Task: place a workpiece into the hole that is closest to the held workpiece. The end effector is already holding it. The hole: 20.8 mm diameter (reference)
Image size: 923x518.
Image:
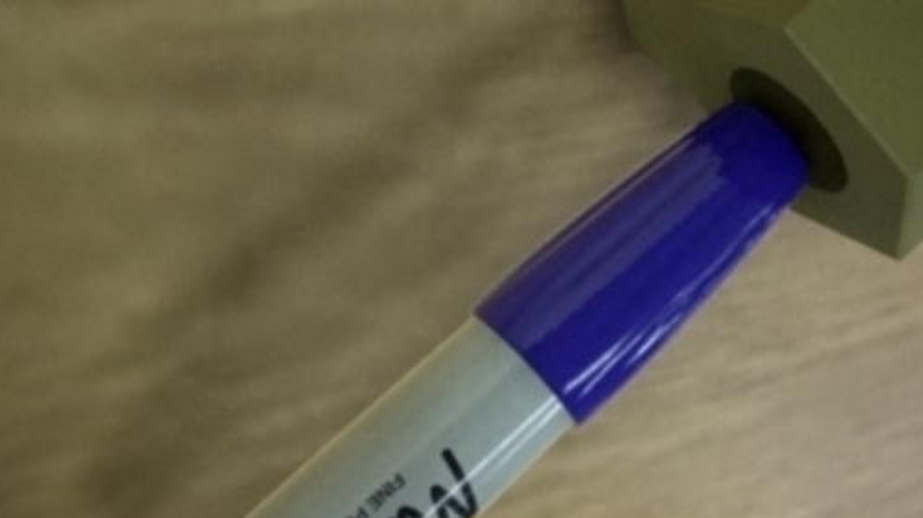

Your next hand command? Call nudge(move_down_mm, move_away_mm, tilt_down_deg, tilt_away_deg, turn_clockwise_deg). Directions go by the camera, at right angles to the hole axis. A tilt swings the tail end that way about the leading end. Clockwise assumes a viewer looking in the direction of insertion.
nudge(0.5, -6.7, -1, 1, 0)
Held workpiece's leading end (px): (766, 144)
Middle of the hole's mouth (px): (786, 131)
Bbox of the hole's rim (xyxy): [729, 67, 848, 192]
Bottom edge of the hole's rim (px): (842, 191)
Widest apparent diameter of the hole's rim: 162 px
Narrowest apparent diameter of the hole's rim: 59 px
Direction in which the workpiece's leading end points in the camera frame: [0.73, -0.67, 0.10]
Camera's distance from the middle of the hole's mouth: 16.5 cm
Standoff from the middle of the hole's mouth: 1 mm
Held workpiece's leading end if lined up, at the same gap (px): (782, 135)
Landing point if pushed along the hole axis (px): (770, 140)
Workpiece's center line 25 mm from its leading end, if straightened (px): (628, 268)
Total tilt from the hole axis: 2°
